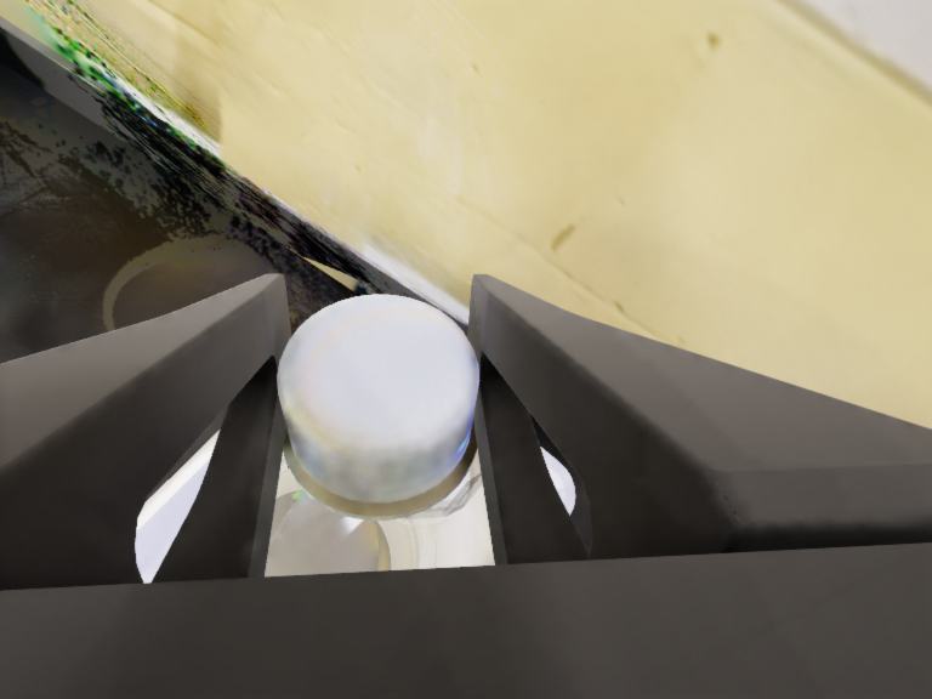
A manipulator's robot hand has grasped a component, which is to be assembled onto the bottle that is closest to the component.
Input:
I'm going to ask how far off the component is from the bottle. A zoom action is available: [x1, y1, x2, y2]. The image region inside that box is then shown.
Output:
[110, 220, 570, 680]
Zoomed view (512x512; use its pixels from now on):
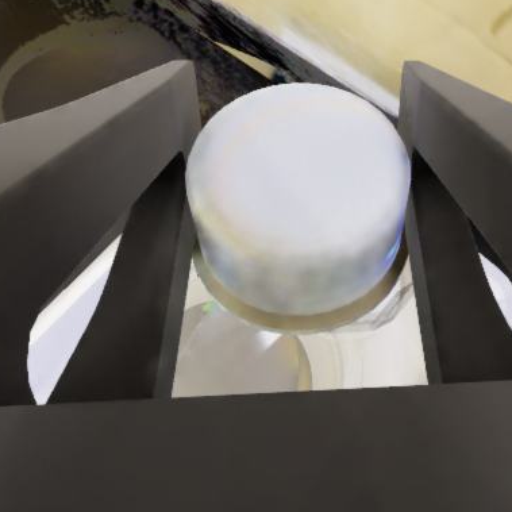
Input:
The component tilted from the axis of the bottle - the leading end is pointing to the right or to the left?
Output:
right
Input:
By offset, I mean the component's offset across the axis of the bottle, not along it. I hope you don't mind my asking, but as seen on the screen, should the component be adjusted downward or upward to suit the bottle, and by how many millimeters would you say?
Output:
Upward, 5 mm
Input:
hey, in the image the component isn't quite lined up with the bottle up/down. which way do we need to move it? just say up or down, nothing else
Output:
up
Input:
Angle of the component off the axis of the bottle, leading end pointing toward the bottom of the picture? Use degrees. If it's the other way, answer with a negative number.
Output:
15
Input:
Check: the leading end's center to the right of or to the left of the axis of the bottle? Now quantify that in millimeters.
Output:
left, 18 mm
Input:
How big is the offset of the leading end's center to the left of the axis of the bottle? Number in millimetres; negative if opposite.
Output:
18
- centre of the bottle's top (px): (364, 259)
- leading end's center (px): (302, 233)
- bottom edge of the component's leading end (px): (295, 335)
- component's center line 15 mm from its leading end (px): (300, 174)
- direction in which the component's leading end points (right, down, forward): [-0.08, 0.63, 0.77]
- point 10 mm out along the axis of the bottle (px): (378, 245)
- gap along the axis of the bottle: 29 mm
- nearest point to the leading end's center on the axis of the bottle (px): (412, 214)
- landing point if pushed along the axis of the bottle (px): (272, 276)
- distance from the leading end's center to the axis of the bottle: 18 mm
